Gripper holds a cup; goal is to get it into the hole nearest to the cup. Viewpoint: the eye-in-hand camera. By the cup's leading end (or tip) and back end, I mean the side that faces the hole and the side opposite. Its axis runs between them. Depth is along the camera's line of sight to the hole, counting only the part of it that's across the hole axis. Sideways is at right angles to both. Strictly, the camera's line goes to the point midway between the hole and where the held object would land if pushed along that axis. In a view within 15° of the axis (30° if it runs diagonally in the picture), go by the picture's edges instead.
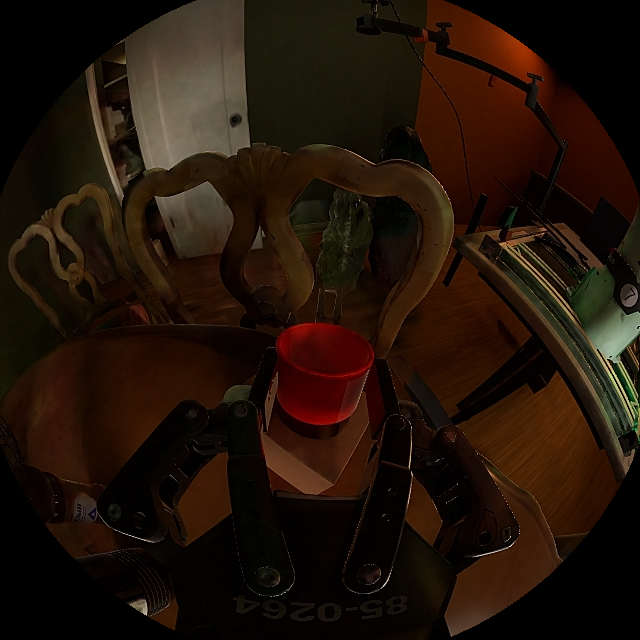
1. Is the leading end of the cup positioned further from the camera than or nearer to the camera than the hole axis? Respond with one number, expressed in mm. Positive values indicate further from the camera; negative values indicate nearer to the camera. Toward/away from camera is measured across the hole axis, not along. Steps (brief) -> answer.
Leading end at x=317, y=394, hole at x=312, y=402
Gap along the axis ≈ 7.8 mm
Pushed straight in, it lands at x=313, y=401
Its miss has a component of 1.7 px further from the camera
Scale that way ≈ 1.23 px/mm
Offset = 1.7 / 1.23 = 1.4 mm
Final answer: +1.4
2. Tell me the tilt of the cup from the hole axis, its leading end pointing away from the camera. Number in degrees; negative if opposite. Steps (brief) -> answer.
Leading end at x=317, y=394
30 mm back along its center line: x=324, y=353
If it were straight, that would be at x=337, y=361
The difference has a component of 1.9 px further from the camera
At about 1.21 px/mm, that's 1.9 / 1.21 = 1.6 mm
Its back end leans asin(1.6 / 30) = 3° that way, so its leading end points nearer to the camera
Final answer: -3
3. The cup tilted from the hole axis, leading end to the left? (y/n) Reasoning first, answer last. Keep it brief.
Leading end at x=317, y=394
30 mm back along its center line: x=324, y=353
If it were straight, that would be at x=337, y=361
The difference has a component of 15.5 px to the left
At about 1.9 px/mm, that's 15.5 / 1.9 = 8.2 mm
Its back end leans asin(8.2 / 30) = 16° that way, so its leading end points to the right
Final answer: no
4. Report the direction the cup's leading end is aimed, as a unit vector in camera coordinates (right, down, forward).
[-0.12, 0.89, 0.43]
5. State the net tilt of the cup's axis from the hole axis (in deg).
16°
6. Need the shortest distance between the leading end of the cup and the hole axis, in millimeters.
1.4 mm
